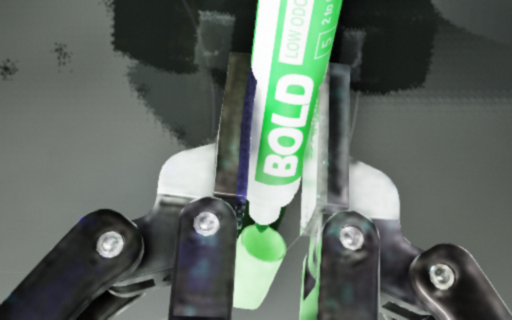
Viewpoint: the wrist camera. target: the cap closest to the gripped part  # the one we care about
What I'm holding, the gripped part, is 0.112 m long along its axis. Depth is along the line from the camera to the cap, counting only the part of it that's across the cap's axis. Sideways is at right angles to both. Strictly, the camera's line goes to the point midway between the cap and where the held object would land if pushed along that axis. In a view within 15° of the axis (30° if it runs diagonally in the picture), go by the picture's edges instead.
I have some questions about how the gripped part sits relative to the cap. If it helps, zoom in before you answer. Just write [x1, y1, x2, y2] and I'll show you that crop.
[200, 140, 330, 270]
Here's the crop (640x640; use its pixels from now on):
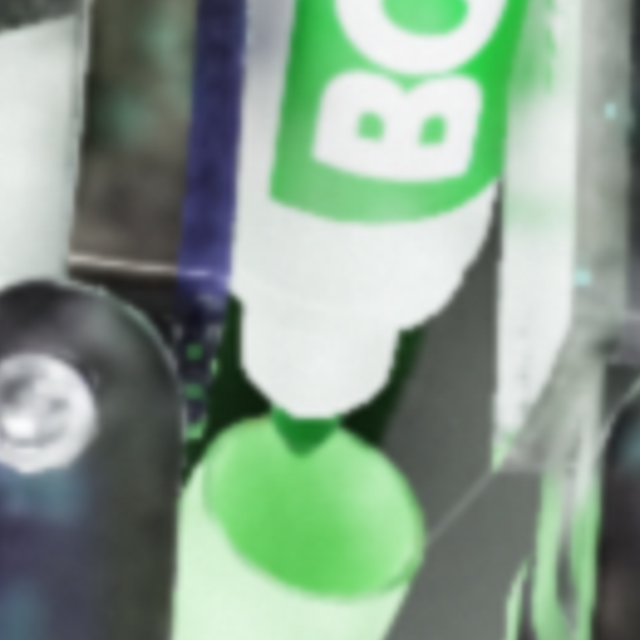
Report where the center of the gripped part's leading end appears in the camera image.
[300, 447]
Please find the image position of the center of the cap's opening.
[312, 507]
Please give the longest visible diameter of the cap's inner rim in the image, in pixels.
217
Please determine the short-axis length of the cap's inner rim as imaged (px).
155
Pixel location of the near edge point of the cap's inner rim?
[276, 579]
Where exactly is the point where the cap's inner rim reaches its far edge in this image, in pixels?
[347, 439]
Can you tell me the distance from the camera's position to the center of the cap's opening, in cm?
18.5 cm
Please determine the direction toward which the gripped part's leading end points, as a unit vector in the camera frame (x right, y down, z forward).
[-0.10, 0.71, 0.69]
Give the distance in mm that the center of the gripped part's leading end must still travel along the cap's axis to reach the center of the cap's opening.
3.1 mm
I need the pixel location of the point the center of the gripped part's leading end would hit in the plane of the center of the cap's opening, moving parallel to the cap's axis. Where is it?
[284, 478]
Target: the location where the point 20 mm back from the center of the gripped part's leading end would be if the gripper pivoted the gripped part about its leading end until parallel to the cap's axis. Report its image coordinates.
[411, 230]
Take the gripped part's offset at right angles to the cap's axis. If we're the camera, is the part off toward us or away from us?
away from us
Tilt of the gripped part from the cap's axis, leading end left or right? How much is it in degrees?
11.0° right
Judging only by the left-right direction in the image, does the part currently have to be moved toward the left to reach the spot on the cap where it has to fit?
No
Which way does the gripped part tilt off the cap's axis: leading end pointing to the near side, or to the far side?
Far side
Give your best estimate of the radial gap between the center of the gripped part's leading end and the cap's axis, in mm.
2.6
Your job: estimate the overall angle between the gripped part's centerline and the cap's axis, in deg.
13.3
